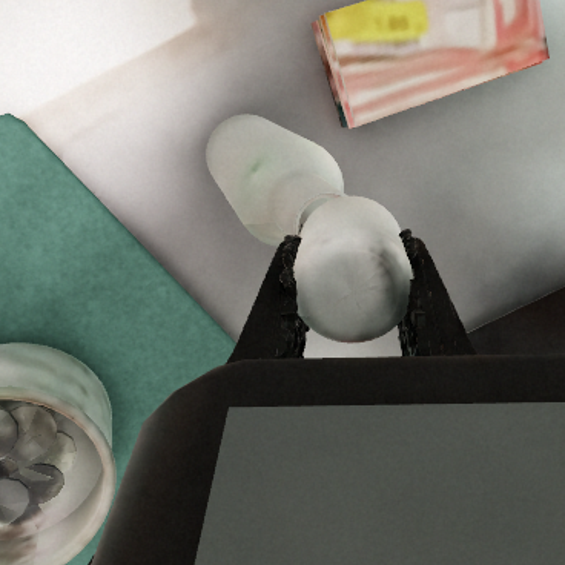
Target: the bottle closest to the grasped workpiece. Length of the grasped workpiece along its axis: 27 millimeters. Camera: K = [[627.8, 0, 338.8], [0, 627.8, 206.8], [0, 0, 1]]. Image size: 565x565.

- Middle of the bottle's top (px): (326,225)
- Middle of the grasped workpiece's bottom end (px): (351,246)
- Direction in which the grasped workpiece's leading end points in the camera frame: [0.01, -0.26, 0.97]
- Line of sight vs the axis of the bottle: 22.2 degrees
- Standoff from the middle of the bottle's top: 20 mm
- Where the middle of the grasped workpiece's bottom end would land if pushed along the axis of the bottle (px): (326,224)

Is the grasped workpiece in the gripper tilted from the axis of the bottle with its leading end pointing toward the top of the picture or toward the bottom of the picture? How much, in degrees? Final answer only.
Up, 1.2 degrees
